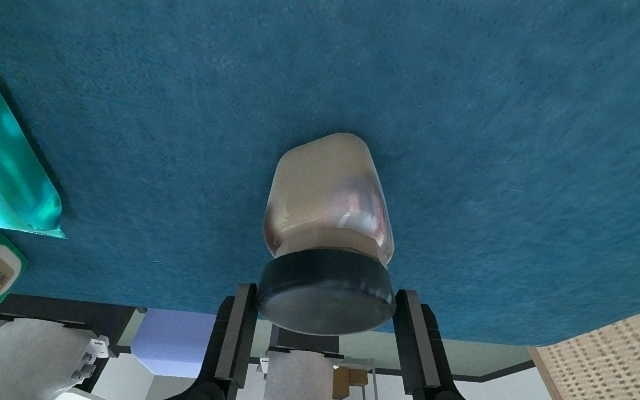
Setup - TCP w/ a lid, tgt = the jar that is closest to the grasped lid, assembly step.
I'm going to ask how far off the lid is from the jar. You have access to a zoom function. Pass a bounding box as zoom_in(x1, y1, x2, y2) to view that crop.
zoom_in(230, 150, 450, 370)
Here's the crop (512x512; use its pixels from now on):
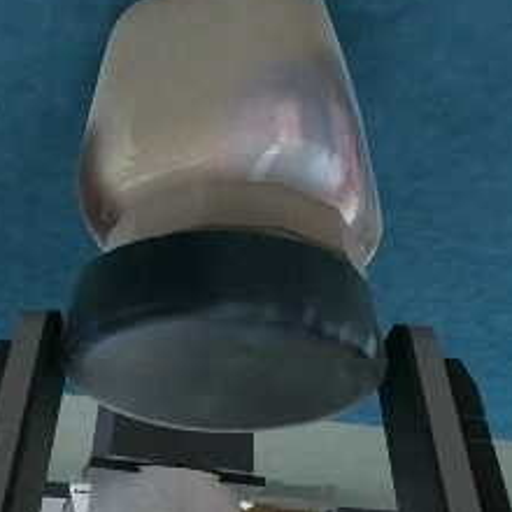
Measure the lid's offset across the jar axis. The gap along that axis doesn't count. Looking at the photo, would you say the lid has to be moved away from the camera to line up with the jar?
Yes
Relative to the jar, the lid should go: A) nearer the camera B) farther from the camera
B
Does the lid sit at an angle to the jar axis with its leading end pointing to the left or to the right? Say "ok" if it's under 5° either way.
ok
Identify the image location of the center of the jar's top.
[233, 299]
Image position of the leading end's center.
[222, 316]
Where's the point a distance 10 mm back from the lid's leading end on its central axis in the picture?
[221, 362]
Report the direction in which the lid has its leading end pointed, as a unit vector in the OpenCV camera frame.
[0.03, -0.72, 0.70]
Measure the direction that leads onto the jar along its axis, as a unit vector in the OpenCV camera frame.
[0.03, -0.70, 0.71]
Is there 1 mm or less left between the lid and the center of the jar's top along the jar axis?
No
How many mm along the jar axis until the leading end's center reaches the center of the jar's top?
7.0 mm
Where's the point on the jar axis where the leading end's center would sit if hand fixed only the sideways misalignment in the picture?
[233, 328]
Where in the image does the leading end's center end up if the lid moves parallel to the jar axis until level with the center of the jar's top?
[222, 287]
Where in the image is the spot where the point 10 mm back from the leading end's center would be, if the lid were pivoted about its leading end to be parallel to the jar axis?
[221, 362]
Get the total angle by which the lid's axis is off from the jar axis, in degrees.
1.2
